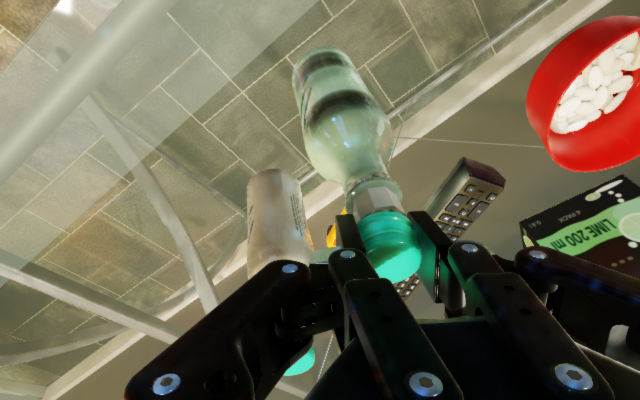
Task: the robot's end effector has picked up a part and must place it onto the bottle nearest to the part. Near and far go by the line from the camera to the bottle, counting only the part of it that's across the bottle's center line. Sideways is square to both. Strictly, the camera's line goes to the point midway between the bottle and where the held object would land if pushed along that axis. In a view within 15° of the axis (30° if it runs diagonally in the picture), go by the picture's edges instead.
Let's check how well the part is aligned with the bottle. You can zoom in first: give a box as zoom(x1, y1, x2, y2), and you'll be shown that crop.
zoom(340, 180, 450, 290)
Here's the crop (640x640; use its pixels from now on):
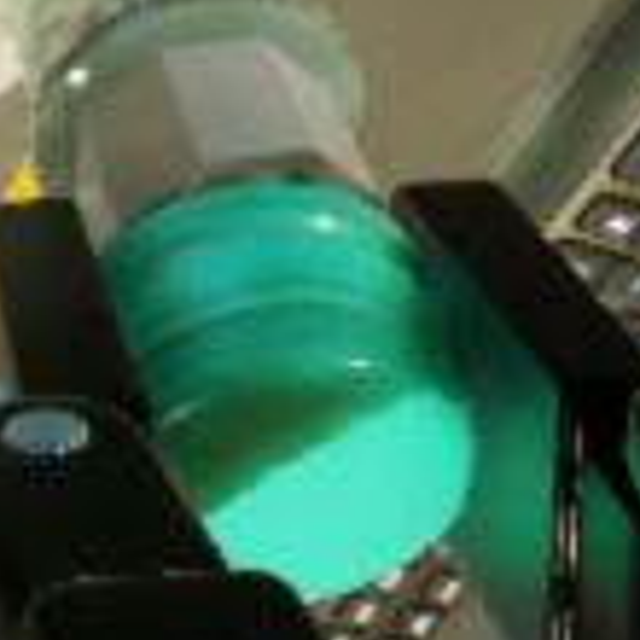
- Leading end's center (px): (244, 314)
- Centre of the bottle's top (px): (248, 257)
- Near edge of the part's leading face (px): (194, 190)
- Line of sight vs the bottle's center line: 46 deg
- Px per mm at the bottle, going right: 13.9
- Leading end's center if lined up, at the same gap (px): (267, 305)
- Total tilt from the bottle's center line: 6 deg
